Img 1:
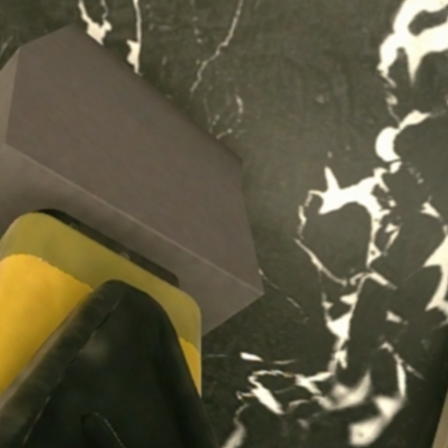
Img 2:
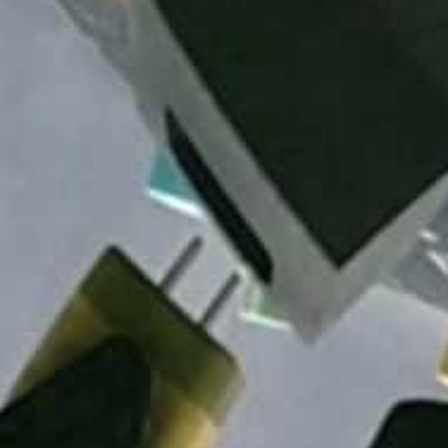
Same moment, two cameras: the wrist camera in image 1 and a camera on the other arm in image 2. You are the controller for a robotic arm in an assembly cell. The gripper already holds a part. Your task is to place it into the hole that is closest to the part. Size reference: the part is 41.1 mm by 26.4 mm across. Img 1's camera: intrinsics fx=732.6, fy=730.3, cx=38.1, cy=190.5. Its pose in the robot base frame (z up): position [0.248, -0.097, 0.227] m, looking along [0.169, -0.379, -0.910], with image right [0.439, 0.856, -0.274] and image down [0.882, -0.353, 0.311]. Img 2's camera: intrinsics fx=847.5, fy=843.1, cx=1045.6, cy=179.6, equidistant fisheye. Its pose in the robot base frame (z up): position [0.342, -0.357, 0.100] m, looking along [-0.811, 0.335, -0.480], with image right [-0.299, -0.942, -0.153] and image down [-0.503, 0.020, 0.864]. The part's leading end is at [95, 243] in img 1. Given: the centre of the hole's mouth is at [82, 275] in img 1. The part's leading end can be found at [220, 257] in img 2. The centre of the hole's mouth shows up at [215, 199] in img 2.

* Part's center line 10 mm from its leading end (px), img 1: [89, 273]
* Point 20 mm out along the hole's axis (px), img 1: [81, 345]
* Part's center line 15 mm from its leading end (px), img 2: [182, 309]
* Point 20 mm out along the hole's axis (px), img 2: [149, 258]
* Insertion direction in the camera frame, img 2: [0.27, -0.56, 0.78]
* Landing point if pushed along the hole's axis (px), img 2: [233, 245]
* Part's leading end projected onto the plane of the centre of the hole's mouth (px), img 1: [95, 229]
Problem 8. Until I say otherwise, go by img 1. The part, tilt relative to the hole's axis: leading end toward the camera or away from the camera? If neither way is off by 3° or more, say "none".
Away
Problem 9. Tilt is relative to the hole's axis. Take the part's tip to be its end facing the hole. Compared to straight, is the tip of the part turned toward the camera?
No
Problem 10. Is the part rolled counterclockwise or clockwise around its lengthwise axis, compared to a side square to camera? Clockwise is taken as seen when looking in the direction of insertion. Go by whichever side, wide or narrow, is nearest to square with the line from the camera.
Clockwise
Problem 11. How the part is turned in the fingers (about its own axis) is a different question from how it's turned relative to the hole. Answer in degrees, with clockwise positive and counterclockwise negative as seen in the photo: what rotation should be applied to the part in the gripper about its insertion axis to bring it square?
+8°
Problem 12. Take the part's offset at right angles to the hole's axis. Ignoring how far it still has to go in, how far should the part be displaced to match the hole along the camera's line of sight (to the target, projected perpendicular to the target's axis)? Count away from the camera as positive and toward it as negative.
+15 mm
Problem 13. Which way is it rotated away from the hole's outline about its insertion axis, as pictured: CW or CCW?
CCW
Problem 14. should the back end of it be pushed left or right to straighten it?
right
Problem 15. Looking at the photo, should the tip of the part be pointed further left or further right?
It should be pointed further left.
